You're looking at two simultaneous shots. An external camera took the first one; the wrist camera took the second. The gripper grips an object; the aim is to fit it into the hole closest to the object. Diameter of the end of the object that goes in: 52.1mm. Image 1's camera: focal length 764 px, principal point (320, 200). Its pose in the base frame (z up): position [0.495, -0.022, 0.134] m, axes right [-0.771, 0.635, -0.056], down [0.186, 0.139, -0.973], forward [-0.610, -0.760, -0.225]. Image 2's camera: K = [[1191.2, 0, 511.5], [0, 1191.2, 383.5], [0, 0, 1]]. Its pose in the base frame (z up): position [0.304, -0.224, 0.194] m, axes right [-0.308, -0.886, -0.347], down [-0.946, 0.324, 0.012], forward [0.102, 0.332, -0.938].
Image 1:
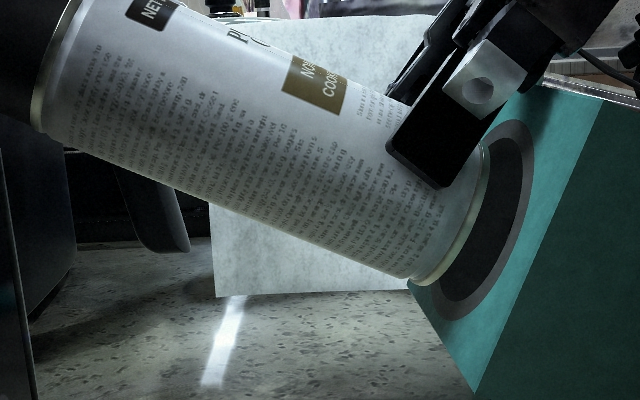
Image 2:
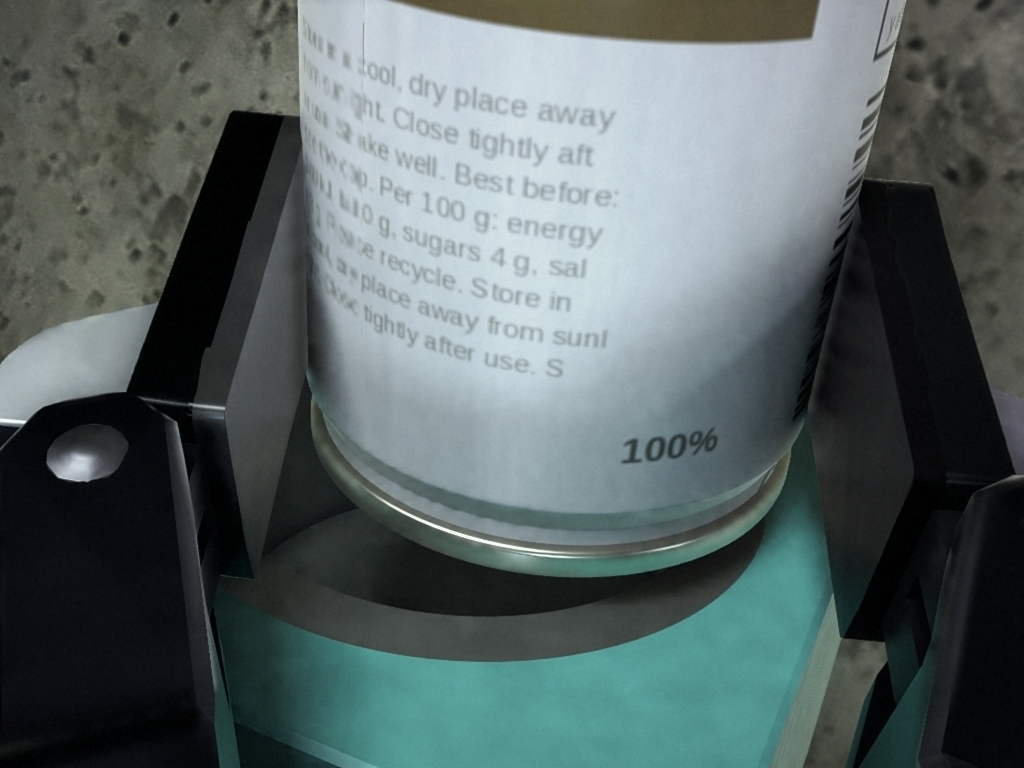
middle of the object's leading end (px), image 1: (449, 213)
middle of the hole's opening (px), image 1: (477, 218)
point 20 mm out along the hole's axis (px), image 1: (419, 198)
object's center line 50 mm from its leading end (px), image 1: (308, 153)
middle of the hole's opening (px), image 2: (467, 460)
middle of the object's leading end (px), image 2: (549, 423)
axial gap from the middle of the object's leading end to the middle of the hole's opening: 6.2 mm
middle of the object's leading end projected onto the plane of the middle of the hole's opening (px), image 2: (544, 471)
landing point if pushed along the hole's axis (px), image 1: (466, 219)
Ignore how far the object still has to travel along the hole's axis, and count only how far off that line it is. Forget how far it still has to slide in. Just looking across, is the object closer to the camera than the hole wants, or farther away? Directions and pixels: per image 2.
closer
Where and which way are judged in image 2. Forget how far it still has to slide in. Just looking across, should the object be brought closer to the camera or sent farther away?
farther away
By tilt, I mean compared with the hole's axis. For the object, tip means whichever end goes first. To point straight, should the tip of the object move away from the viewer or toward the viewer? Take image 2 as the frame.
toward
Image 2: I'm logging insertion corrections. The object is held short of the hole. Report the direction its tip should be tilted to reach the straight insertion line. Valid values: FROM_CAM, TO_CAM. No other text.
TO_CAM
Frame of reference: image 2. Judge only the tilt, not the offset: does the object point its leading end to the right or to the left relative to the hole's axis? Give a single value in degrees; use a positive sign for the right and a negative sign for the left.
0
